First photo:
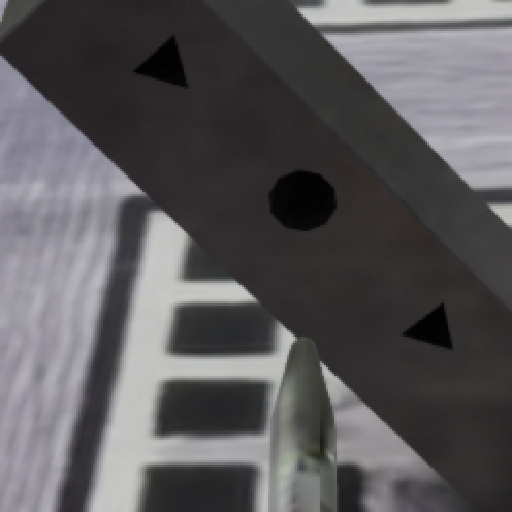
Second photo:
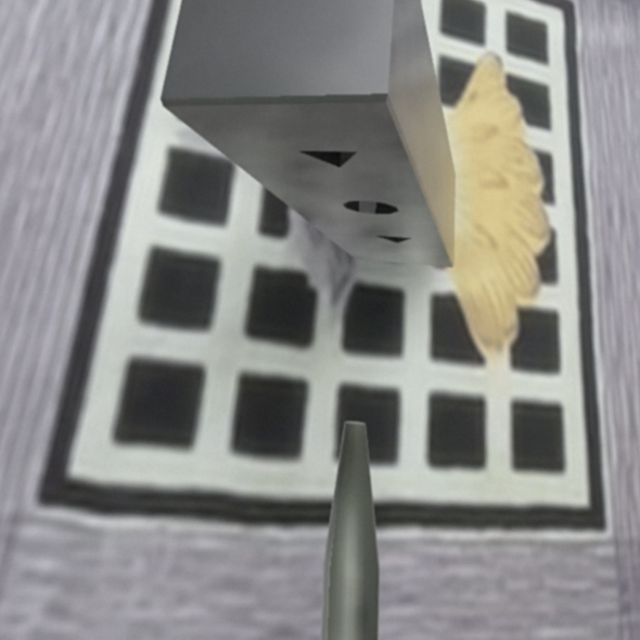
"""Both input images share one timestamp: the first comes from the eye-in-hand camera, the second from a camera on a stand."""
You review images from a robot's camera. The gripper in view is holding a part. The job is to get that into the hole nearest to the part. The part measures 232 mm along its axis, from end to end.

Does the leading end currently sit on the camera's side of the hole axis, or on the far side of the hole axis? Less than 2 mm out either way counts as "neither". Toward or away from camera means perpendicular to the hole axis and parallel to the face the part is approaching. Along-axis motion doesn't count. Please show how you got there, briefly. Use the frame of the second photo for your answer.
The second photo: leading end at (355, 422), hole at (370, 207)
The first photo: leading end at (303, 347), hole at (302, 201)
Let g be the gap along the axis, d the offset away from the second photo's camera, and s the offset to the right in the second photo
s ≈ 0.0 mm
In the second photo it looks 26.2 mm out along the axis: 0.97 g + 0.23 d = 26.2
In the first photo it looks 1.8 mm across the axis (right is positive): 0.6 d + 0.8 s = 1.8
Solving: g = 26.3 mm, d = 3.0 mm
Final answer: Far side
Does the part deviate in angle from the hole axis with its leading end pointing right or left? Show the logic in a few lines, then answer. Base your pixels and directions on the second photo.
Leading end at (355, 422)
10 mm back along its center line: (351, 518)
If it were straight, that would be at (348, 518)
The difference has a component of 3.1 px right
At about 8.82 px/mm, that's 3.1 / 8.82 = 0.4 mm
Its back end leans asin(0.4 / 10) = 2° that way, so its leading end points left
Final answer: Left
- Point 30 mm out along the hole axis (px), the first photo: (285, 344)
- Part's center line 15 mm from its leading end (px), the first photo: (300, 427)
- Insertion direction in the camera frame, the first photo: [0.12, -0.61, 0.79]
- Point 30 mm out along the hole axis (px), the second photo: (352, 463)
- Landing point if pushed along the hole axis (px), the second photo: (369, 212)
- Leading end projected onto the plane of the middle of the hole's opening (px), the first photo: (316, 223)
